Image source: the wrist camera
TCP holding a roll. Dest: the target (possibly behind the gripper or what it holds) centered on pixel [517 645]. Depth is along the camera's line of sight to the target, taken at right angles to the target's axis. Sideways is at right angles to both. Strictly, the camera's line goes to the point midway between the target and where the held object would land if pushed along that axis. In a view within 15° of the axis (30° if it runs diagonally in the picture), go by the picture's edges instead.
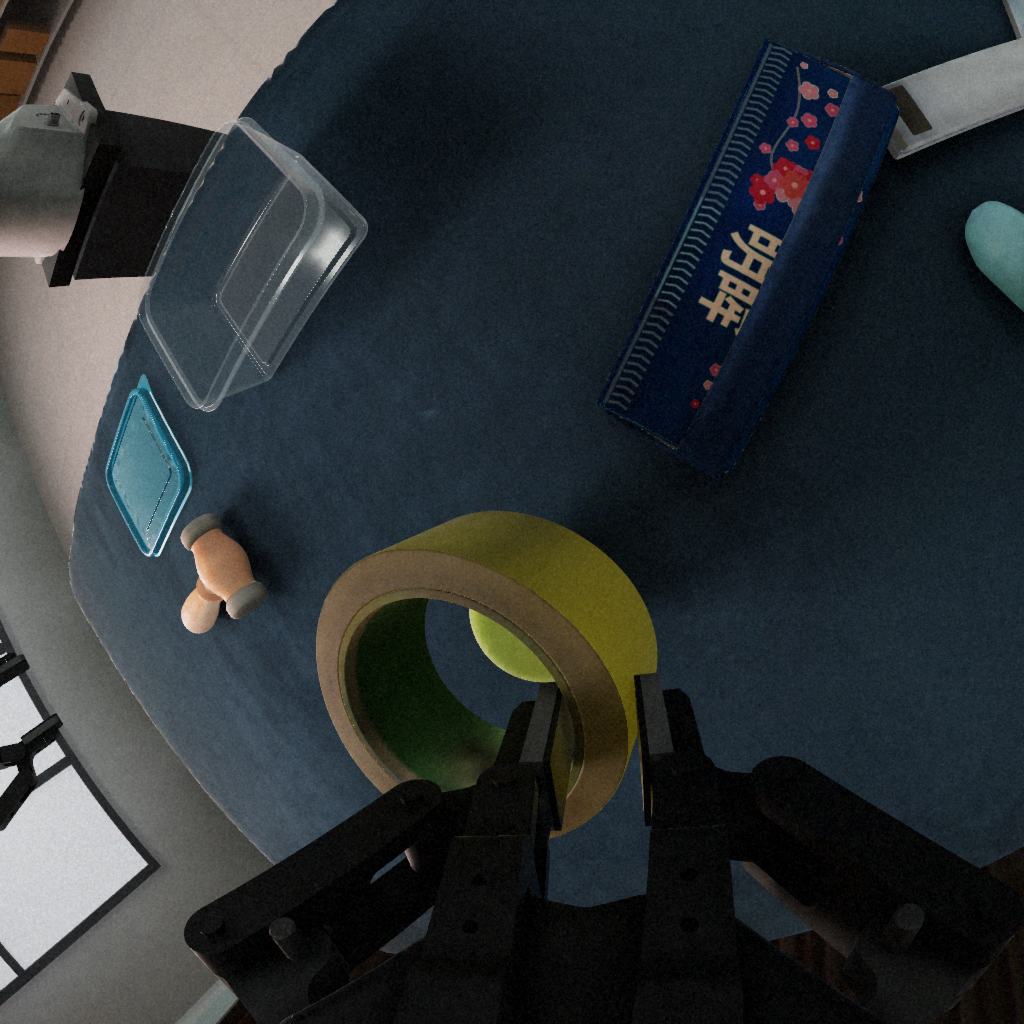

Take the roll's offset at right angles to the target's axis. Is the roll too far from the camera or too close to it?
Too close to the camera, by 3 mm.
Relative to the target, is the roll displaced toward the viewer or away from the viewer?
Toward the viewer
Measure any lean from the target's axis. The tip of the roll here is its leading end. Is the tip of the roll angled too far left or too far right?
Too far right
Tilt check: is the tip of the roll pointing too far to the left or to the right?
right
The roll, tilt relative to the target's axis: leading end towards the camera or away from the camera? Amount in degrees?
4.7 degrees away
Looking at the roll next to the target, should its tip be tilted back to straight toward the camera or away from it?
Its tip should be tilted back toward the camera.
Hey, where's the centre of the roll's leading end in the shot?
x=513, y=649
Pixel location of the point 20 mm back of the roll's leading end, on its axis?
x=490, y=675
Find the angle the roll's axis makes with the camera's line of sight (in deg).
35.2
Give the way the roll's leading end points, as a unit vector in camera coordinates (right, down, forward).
[0.39, -0.20, 0.90]
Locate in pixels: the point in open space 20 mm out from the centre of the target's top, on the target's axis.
x=496, y=674
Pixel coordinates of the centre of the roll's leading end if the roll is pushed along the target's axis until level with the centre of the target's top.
x=521, y=639
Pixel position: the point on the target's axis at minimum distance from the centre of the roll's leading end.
x=509, y=655
